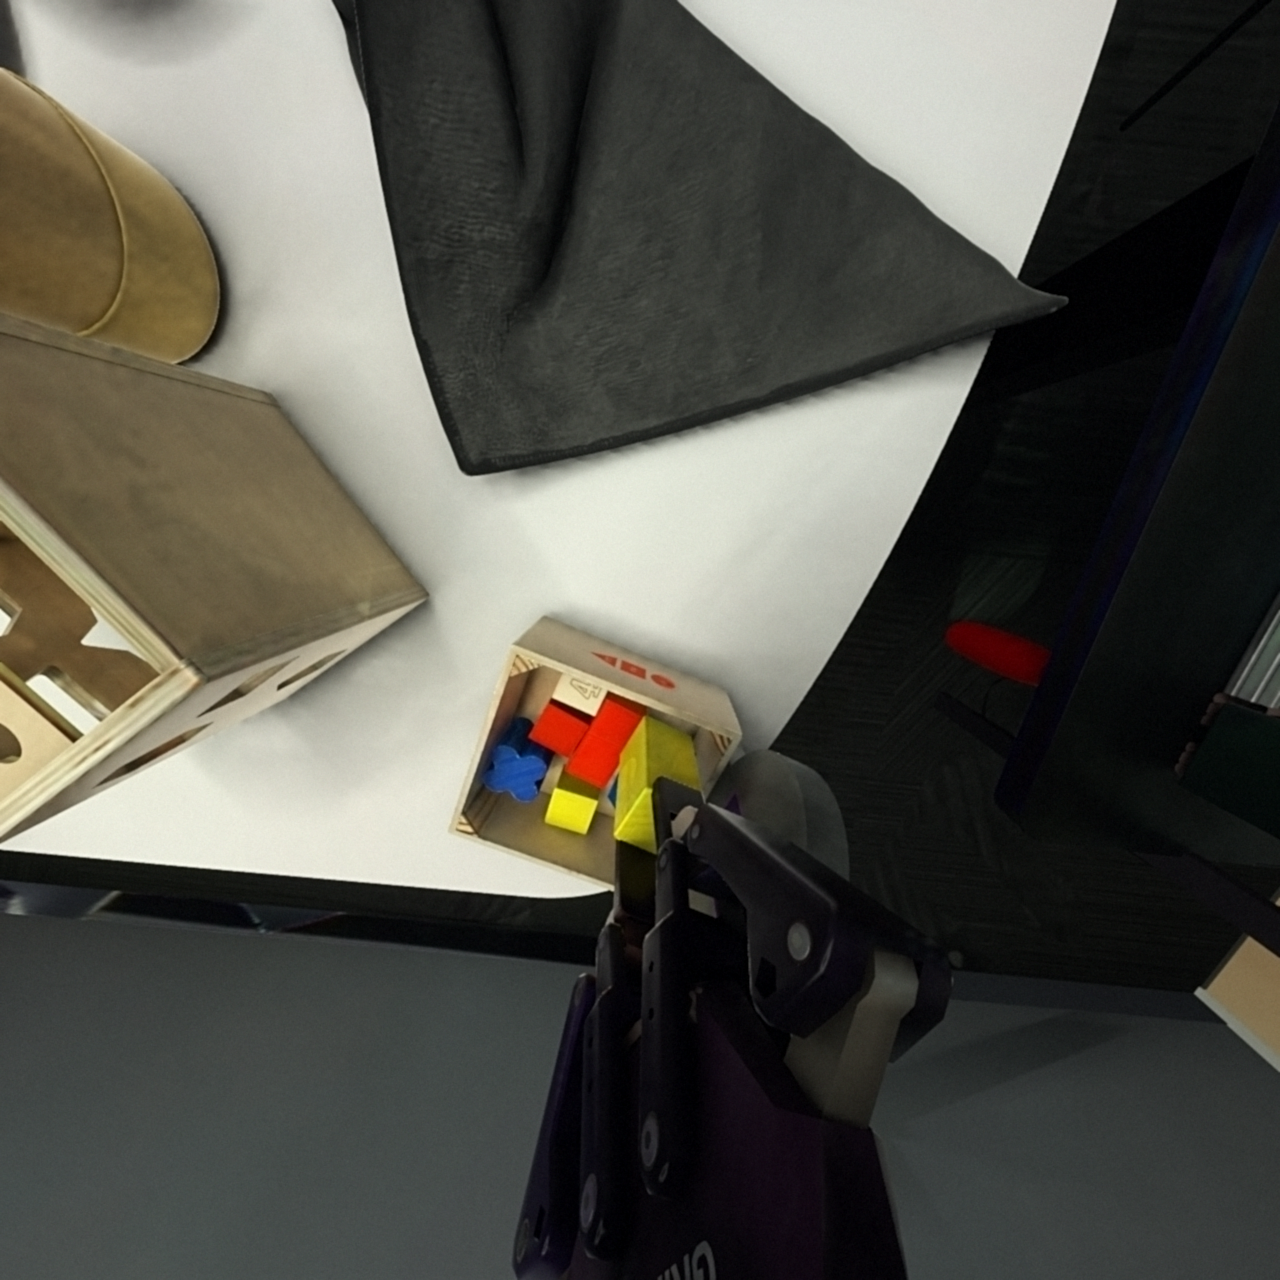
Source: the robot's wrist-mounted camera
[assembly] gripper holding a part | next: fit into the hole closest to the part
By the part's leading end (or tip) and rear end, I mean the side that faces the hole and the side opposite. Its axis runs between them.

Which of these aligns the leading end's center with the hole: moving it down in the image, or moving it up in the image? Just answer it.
down

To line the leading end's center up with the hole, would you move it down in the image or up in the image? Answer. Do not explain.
down

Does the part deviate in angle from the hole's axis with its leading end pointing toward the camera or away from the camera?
away

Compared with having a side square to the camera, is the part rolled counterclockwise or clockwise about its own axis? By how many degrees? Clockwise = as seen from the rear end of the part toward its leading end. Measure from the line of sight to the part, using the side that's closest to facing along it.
clockwise, 34°

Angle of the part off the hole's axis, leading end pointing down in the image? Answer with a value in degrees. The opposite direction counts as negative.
1
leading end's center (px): (683, 792)
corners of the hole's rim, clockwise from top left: (735, 792), (762, 900), (720, 952), (705, 836)
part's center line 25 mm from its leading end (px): (638, 771)
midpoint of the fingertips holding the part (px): (659, 815)
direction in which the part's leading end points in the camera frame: [0.88, 0.45, 0.16]
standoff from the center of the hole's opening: 32.7 mm
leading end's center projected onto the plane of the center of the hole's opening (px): (743, 818)
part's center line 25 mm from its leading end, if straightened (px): (636, 772)
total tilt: 4°
